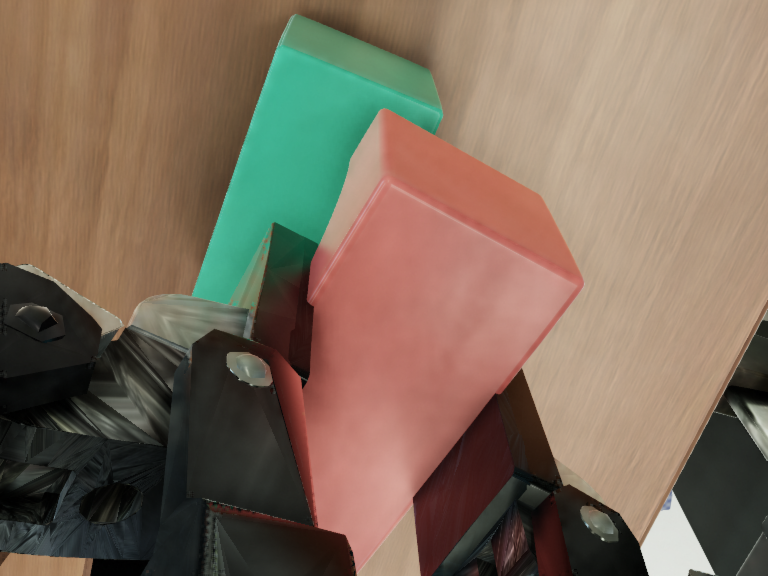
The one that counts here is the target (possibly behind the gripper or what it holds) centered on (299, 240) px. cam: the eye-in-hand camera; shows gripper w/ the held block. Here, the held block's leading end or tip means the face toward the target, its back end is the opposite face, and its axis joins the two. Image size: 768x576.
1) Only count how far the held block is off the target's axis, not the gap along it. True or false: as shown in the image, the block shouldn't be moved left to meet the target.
False
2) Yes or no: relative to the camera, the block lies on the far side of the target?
Yes
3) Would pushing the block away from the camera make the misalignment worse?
Yes
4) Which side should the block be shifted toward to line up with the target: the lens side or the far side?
the lens side
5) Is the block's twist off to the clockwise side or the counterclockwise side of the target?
clockwise
